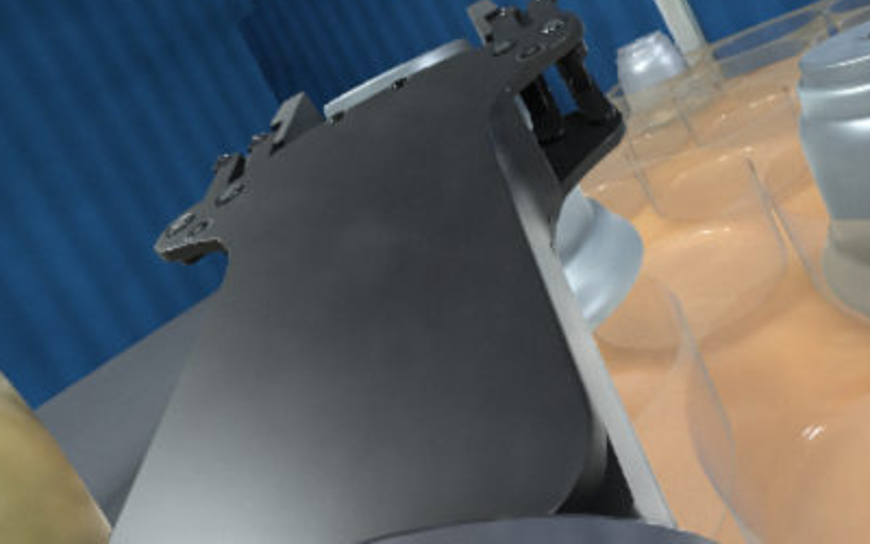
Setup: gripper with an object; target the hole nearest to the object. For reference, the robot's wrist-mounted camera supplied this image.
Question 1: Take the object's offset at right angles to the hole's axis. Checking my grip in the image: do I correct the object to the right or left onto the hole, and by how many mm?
Left, 5 mm

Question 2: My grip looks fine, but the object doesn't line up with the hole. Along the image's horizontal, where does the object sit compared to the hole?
To the right of it.

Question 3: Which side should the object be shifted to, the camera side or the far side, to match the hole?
The camera side, 7 mm.

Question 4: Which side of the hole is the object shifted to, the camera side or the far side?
The far side, 7 mm.

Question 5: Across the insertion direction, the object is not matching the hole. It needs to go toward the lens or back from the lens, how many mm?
Toward the lens, 7 mm.
